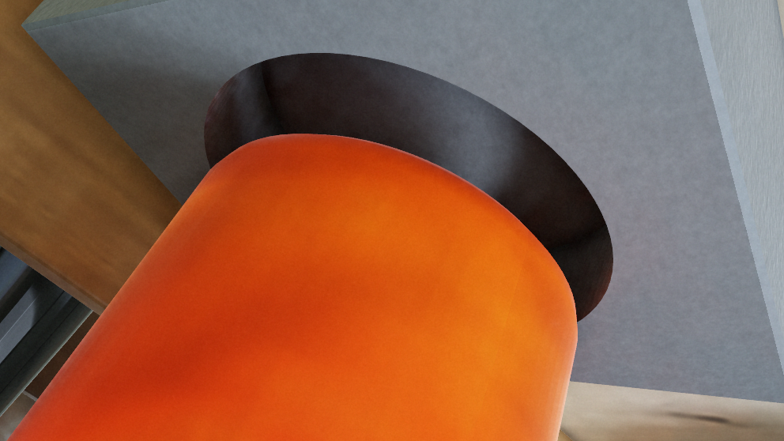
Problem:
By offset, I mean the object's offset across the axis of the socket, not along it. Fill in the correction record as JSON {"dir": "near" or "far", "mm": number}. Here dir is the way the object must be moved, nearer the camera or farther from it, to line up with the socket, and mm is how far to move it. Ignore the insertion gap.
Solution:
{"dir": "near", "mm": 7.4}
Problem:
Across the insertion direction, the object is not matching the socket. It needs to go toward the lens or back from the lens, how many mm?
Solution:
Toward the lens, 7.4 mm.
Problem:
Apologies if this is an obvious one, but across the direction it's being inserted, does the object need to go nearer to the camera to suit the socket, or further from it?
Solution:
nearer
